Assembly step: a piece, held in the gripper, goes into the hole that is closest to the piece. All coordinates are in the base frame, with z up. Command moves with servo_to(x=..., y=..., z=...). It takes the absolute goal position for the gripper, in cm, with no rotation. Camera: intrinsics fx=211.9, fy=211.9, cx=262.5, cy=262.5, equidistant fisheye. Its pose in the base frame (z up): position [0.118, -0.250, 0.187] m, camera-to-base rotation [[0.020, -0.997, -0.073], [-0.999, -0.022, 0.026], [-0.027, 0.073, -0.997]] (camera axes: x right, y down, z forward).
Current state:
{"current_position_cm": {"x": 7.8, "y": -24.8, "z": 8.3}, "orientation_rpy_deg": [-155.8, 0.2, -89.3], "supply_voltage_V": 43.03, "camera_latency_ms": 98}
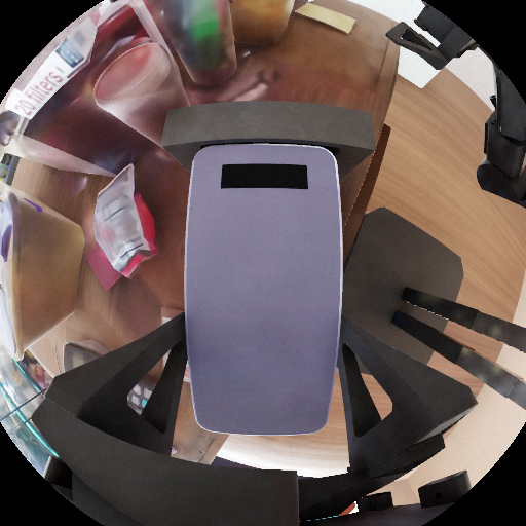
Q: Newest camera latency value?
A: 98 ms
